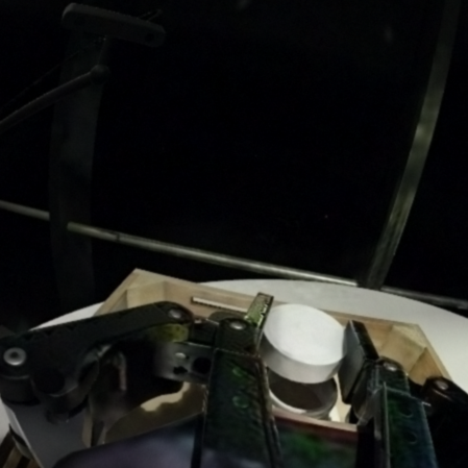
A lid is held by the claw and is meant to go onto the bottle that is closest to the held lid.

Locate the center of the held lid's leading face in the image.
(299, 349)
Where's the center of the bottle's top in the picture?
(301, 381)
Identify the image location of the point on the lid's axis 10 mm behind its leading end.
(306, 333)
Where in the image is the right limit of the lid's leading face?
(340, 364)
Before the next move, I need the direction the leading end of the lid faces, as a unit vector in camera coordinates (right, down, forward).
[-0.28, 0.88, 0.39]
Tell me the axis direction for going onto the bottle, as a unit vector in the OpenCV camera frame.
[-0.26, 0.89, 0.38]
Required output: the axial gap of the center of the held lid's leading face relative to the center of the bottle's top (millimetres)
11
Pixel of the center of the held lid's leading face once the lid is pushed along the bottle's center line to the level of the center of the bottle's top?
(293, 365)
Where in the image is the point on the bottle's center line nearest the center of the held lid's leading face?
(307, 365)
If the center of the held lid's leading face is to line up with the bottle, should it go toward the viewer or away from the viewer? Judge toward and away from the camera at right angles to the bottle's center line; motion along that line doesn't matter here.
toward
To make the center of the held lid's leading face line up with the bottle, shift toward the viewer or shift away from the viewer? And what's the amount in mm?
8 mm toward
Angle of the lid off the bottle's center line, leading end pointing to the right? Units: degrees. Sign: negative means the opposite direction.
-1.7
